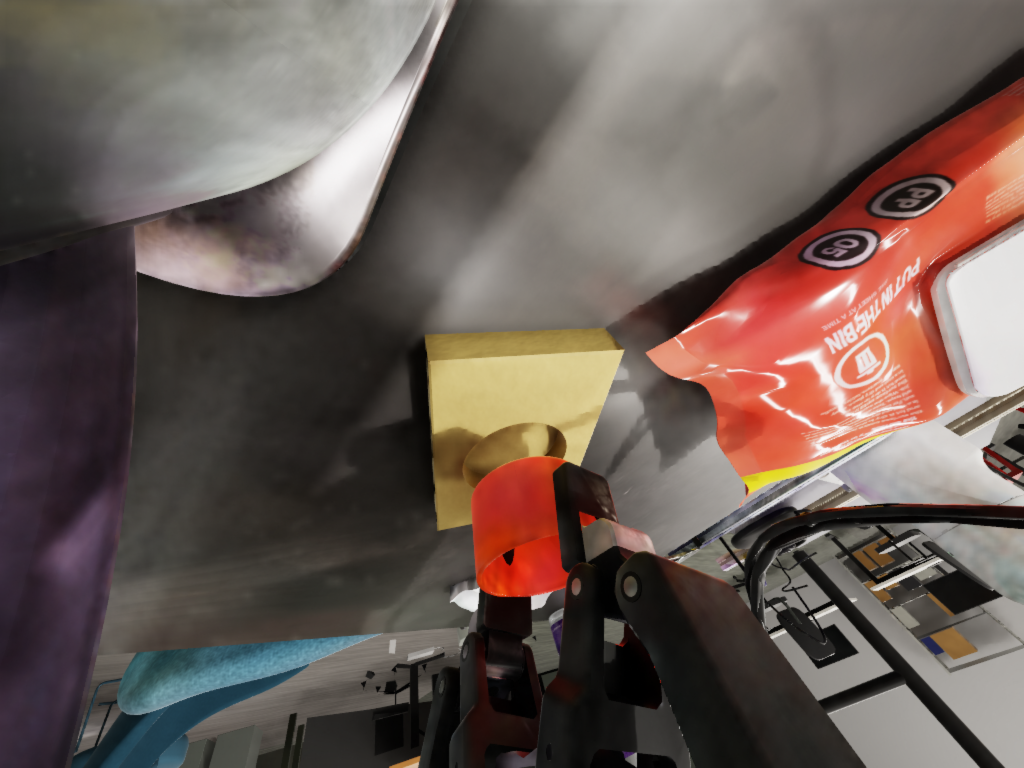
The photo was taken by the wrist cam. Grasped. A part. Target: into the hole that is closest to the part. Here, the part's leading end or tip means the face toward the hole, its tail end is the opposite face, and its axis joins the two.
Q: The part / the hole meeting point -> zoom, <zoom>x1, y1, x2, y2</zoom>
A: <zoom>360, 360, 630, 630</zoom>
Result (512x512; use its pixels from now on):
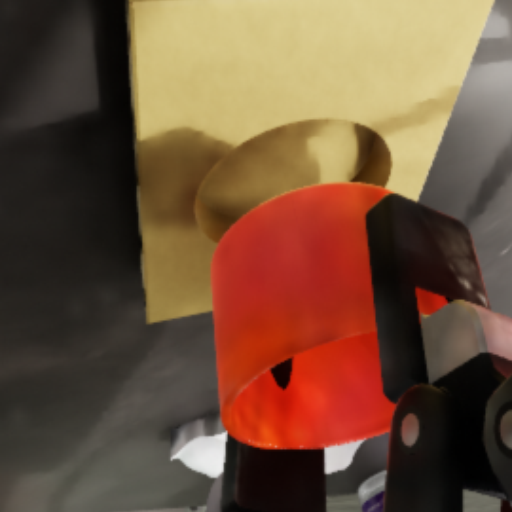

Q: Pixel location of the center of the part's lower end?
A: (316, 245)

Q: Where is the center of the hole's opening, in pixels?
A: (296, 191)

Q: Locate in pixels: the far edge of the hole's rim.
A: (314, 242)

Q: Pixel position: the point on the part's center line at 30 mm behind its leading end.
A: (349, 373)

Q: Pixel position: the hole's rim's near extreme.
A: (274, 127)

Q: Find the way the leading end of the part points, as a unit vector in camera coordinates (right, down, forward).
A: [-0.19, -0.62, 0.76]

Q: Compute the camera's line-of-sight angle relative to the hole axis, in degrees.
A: 55°

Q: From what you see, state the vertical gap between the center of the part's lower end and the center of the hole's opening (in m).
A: 0.016 m

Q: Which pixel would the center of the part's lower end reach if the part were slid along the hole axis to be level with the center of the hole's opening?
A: (297, 191)

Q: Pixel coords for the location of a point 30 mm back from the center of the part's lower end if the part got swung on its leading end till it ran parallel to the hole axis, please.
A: (359, 371)

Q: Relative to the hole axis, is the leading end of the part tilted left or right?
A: Right

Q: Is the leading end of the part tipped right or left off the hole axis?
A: Right

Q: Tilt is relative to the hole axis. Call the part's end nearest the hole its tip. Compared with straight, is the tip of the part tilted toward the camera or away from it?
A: The tip is tilted 2° away from the camera.

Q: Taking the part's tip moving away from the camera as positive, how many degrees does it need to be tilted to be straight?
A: -2°

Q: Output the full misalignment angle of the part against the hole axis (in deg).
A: 5°
